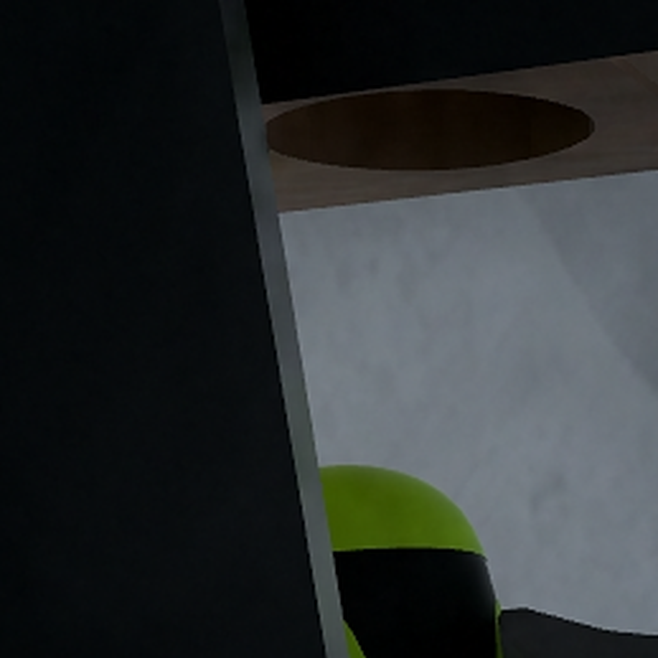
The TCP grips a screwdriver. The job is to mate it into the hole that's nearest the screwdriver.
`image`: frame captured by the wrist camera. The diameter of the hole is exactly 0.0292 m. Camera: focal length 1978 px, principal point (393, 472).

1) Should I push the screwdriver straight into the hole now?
No. Swing the screwdriver's back end 4° to the left and 8° away from the viewer, pivoting on its leading end. Move the screwdriver 8.9 mm to the right and 4.0 mm toward the viewer. Then push it straight in.
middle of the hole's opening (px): (425, 133)
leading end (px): (330, 468)
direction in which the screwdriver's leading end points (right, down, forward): [-0.10, -0.98, 0.20]
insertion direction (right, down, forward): [-0.02, -1.00, 0.07]
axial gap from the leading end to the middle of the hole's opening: 28.7 mm
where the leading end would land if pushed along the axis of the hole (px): (324, 146)
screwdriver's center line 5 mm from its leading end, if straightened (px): (331, 525)
